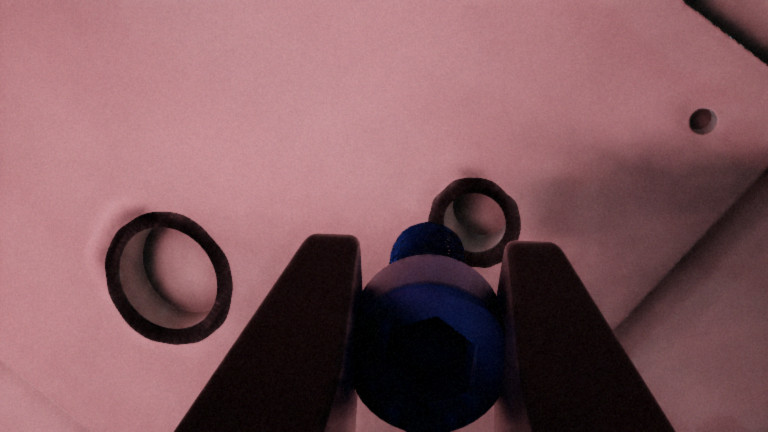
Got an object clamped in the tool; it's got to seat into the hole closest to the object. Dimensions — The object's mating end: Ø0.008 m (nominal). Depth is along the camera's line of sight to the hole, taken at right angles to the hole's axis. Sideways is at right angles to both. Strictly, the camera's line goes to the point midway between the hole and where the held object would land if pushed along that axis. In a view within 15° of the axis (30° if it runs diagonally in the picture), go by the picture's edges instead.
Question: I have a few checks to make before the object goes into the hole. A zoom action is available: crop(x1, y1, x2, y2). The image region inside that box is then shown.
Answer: crop(260, 100, 540, 380)
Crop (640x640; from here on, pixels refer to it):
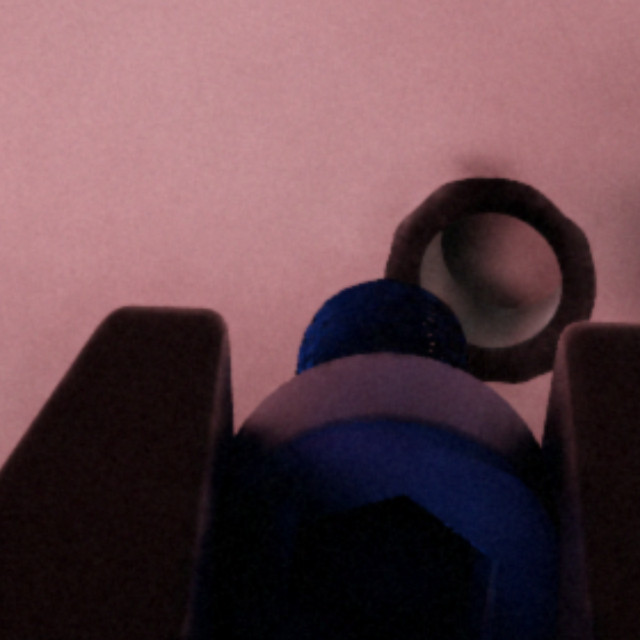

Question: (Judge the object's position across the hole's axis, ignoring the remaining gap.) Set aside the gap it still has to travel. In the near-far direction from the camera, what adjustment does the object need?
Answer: Move it farther from the camera.

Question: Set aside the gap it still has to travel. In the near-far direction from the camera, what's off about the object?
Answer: It's too near the camera.

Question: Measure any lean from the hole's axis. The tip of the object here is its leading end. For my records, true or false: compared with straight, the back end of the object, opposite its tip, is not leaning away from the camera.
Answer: True

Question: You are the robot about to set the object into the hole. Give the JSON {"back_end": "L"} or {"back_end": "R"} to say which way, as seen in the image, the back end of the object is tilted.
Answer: {"back_end": "R"}

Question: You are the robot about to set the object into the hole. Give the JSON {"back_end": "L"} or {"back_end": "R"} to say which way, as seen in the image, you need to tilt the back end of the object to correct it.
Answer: {"back_end": "L"}

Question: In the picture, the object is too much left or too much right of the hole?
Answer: Too much left

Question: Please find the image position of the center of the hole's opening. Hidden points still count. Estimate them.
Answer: (489, 282)

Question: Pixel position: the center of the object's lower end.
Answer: (384, 357)

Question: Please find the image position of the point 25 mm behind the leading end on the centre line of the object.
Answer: (384, 564)

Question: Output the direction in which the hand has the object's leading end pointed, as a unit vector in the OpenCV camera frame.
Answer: [0.05, -0.24, 0.97]

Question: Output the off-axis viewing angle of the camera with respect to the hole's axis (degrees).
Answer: 16 deg

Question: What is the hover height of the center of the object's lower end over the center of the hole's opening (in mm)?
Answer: 26.4 mm

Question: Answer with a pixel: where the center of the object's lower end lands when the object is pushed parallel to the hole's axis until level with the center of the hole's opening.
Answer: (456, 231)

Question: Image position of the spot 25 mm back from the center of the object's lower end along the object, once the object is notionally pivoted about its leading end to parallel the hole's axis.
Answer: (263, 566)

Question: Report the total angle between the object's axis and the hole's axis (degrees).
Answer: 10 deg
